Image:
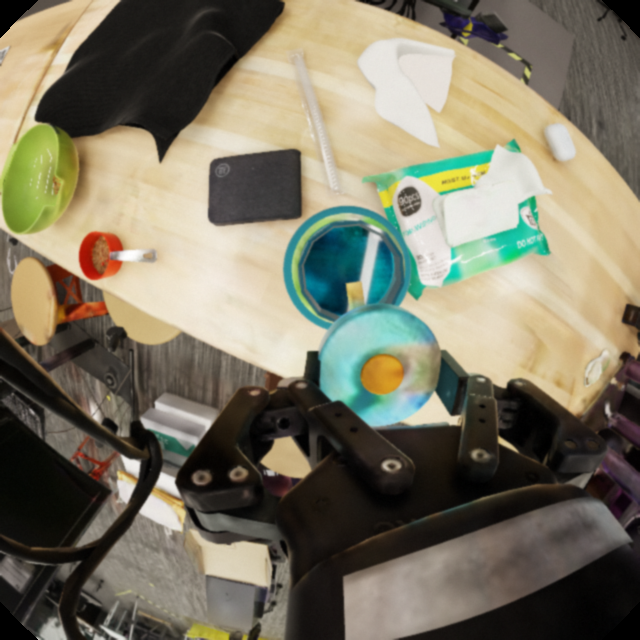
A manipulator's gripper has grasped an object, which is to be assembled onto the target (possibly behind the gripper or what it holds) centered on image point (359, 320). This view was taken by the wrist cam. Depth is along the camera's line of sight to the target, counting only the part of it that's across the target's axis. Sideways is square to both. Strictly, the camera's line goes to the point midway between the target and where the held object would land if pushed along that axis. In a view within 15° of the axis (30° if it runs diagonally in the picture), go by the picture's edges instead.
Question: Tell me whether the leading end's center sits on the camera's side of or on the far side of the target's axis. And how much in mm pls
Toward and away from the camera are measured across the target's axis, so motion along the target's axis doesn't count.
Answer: 25.0 mm to the far side

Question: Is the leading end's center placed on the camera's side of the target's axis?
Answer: no

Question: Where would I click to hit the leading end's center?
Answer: (376, 362)

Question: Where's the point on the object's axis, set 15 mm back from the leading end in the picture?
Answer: (381, 372)

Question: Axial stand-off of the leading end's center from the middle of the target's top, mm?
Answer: Unclear when looking along the axis: probably 2 to 20 mm. A side view would help.

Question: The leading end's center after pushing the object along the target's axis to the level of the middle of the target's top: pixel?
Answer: (375, 358)
